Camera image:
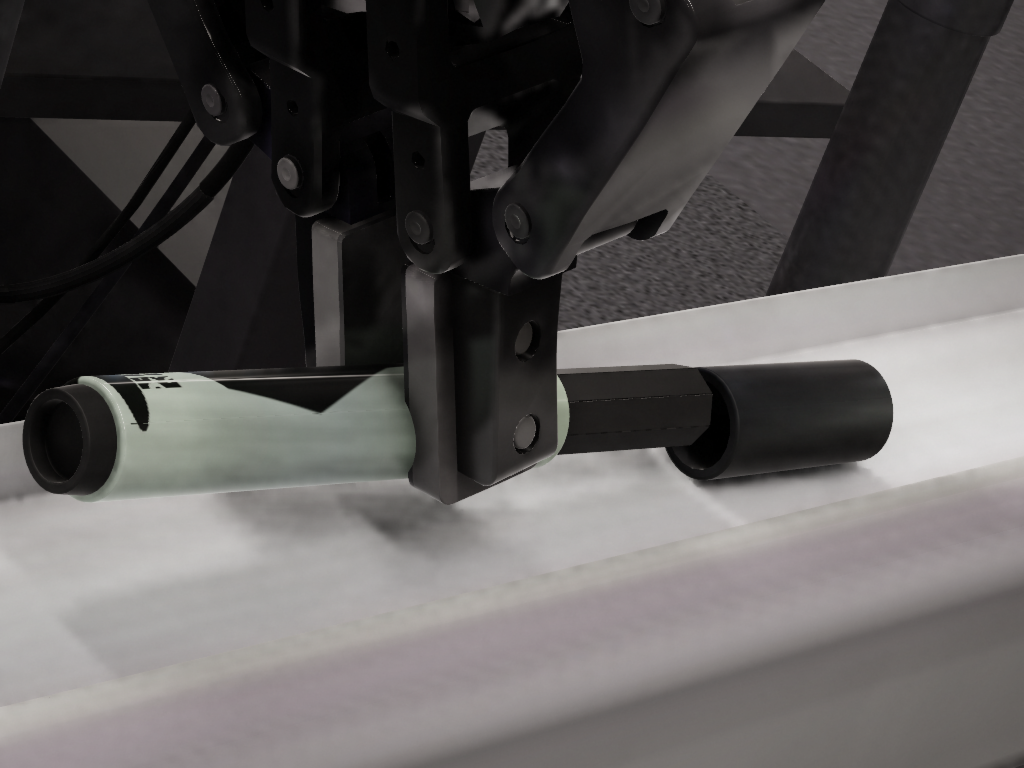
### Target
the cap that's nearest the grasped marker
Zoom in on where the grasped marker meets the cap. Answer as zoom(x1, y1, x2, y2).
zoom(490, 230, 830, 570)
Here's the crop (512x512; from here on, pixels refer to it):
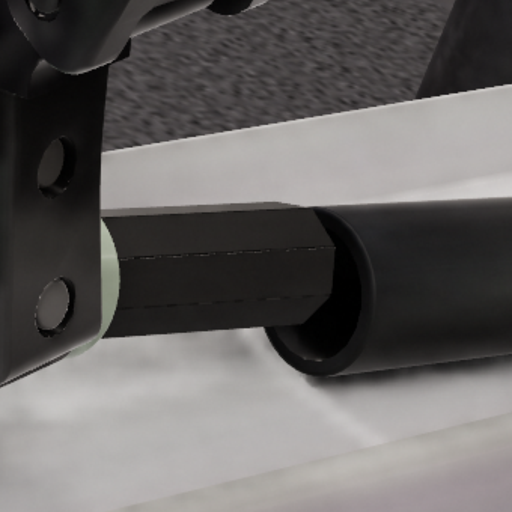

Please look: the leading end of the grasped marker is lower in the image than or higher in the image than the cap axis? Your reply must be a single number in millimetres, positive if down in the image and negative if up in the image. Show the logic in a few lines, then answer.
Leading end at (288, 262), cap at (312, 292)
Gap along the axis ≈ 5.3 mm
Pushed straight in, it lands at (323, 259)
Its miss has a component of 31.1 px up in the image
Scale that way ≈ 9.07 px/mm
Offset = 31.1 / 9.07 = 3.4 mm
Final answer: -3.4

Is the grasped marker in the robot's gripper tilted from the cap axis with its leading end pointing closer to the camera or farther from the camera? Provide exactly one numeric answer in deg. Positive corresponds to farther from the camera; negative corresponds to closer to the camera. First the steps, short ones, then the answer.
If it were straight, the grasped marker would be seen about 46° from end-on
It's seen about 40° from end-on
Its tail end leans 46 - 40 = 6° closer to the camera, so its leading end points farther from the camera
Final answer: 6

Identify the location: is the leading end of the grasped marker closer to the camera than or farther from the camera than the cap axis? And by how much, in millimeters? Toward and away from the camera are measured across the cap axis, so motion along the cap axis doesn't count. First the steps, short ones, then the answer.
Leading end at (288, 262), cap at (312, 292)
Gap along the axis ≈ 5.3 mm
Pushed straight in, it lands at (323, 259)
Its miss has a component of 13.0 px closer to the camera
Scale that way ≈ 6.33 px/mm
Offset = 13.0 / 6.33 = 2.1 mm
Final answer: 2.1 mm closer

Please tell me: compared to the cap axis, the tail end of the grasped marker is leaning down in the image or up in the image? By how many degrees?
1° up
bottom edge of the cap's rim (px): (318, 361)
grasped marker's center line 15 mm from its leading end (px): (197, 268)
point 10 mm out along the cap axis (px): (247, 297)
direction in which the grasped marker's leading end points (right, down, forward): [0.68, -0.03, 0.73]
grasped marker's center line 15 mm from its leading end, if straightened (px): (187, 270)
